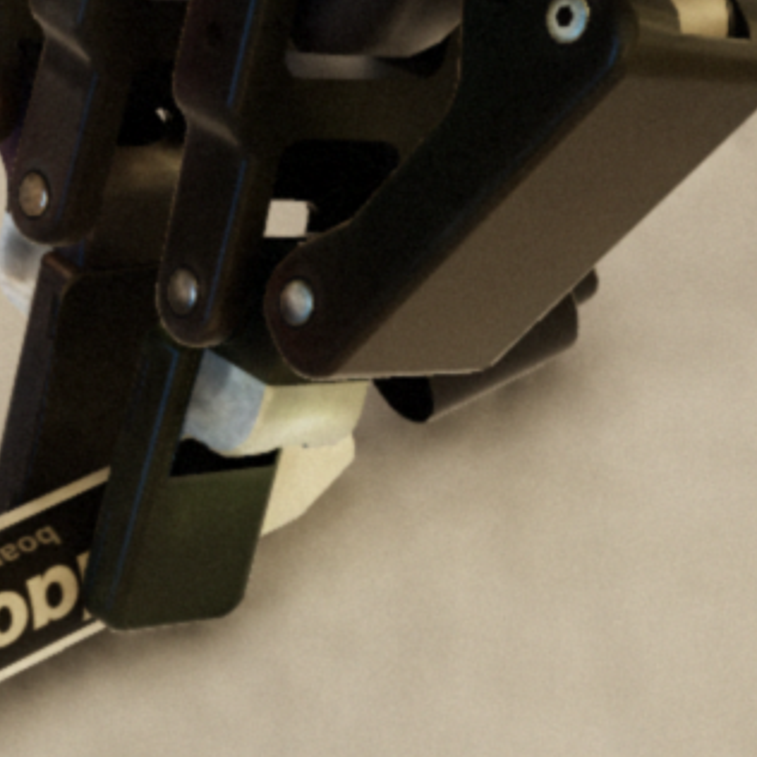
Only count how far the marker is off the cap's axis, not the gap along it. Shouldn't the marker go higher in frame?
Yes
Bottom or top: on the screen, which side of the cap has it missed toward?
bottom
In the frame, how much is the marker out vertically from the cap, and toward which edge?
2.7 mm, toward the bottom edge
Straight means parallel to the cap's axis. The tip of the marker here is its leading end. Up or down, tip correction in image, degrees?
Up 5°
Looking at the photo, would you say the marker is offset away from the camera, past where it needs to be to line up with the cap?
Yes
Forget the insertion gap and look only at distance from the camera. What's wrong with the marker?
Too far from the camera.
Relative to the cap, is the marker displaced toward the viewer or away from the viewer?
Away from the viewer
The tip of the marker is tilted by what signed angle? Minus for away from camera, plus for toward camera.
-5°
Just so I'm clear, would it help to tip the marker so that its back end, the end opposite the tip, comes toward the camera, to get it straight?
No
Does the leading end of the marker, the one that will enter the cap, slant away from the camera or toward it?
away
